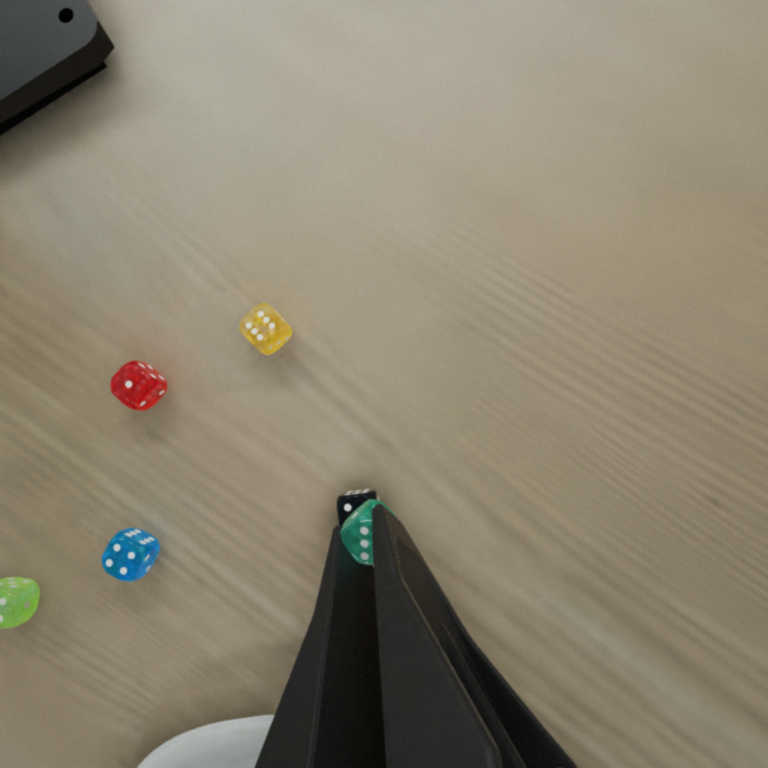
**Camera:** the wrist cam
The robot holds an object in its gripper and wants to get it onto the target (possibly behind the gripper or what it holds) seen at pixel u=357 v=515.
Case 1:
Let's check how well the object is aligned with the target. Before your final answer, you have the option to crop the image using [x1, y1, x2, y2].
[310, 430, 470, 590]
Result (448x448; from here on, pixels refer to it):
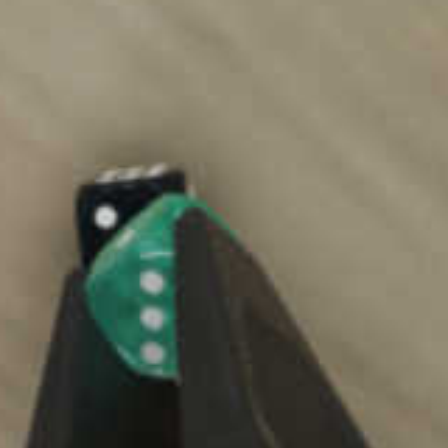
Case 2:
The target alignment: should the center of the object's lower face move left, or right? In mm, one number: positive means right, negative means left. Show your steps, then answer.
Leading end at (183, 253), target at (132, 238)
Gap along the axis ≈ 11.0 mm
Pushed straight on, it lands at (191, 236)
Its miss has a component of 58.8 px right
Scale that way ≈ 8.14 px/mm
Offset = 58.8 / 8.14 = 7.2 mm
Final answer: -7.2
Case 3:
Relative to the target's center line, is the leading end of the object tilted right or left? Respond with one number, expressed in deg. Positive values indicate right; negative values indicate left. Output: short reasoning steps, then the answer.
Leading end at (183, 253)
10 mm back along its center line: (162, 298)
If it were straight, that would be at (176, 270)
The difference has a component of 14.4 px left
At about 9.25 px/mm, that's 14.4 / 9.25 = 1.6 mm
Its rear end leans asin(1.6 / 10) = 9° that way, so its leading end points right
Final answer: 9
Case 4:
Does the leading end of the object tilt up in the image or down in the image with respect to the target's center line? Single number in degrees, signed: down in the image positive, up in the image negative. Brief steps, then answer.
Leading end at (183, 253)
10 mm back along its center line: (162, 298)
If it were straight, that would be at (176, 270)
The difference has a component of 29.3 px down in the image
At about 9.46 px/mm, that's 29.3 / 9.46 = 3.1 mm
Its rear end leans asin(3.1 / 10) = 18° that way, so its leading end points up in the image
Final answer: -18
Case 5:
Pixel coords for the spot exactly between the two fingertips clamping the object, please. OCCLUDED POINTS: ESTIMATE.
(169, 264)
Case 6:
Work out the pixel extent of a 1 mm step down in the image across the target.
8.3
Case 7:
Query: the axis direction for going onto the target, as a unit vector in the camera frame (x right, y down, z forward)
[0.07, 0.08, 0.99]
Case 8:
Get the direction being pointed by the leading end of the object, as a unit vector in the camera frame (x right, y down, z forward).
[0.22, -0.24, 0.95]
